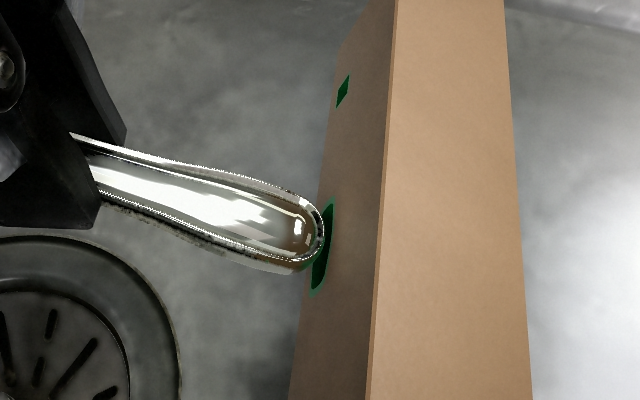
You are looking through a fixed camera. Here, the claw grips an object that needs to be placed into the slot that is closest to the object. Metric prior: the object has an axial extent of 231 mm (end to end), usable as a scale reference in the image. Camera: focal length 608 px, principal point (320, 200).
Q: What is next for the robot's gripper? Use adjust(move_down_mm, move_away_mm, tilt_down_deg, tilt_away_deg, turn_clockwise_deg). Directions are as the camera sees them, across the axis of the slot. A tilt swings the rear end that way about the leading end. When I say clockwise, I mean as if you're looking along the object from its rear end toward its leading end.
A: adjust(0.3, 0.6, 1, 3, 0)
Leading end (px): (321, 243)
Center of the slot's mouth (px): (322, 245)
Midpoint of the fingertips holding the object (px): (66, 176)
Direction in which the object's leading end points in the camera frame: [0.89, 0.32, 0.32]
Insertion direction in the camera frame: [0.91, 0.31, 0.27]
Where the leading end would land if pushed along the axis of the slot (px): (323, 244)
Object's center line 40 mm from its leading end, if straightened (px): (154, 191)
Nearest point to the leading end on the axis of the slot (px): (320, 244)
